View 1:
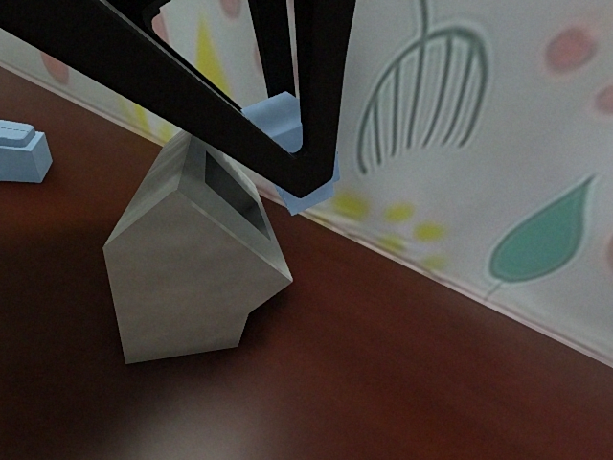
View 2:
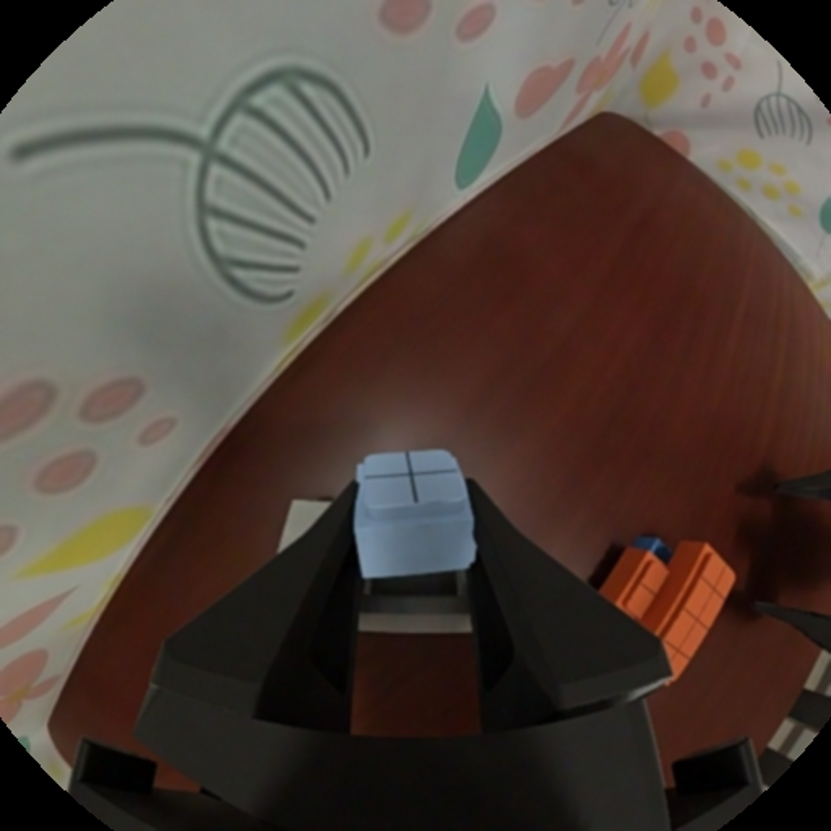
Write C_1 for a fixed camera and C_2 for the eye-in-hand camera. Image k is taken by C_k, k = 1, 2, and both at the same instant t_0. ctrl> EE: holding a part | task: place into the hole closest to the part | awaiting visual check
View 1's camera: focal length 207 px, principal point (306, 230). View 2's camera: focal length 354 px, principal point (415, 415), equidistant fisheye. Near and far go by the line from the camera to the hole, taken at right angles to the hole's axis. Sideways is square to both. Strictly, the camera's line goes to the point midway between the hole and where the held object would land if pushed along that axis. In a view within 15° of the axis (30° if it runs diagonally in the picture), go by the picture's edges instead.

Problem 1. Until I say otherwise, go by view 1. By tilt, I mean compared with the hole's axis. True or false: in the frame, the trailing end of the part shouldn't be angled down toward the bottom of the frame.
True
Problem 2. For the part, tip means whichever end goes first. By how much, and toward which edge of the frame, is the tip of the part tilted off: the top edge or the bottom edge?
13° toward the top edge
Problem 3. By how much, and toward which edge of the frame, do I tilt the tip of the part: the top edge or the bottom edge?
13° toward the bottom edge
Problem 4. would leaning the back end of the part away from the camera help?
no
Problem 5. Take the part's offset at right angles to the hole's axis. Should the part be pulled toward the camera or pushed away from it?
pushed
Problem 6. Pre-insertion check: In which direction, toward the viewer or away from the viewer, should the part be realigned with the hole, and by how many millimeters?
Away from the viewer, 1.1 mm
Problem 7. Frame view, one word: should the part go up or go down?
down
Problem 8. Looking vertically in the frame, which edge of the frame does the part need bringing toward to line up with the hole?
The bottom edge
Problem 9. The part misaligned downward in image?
No
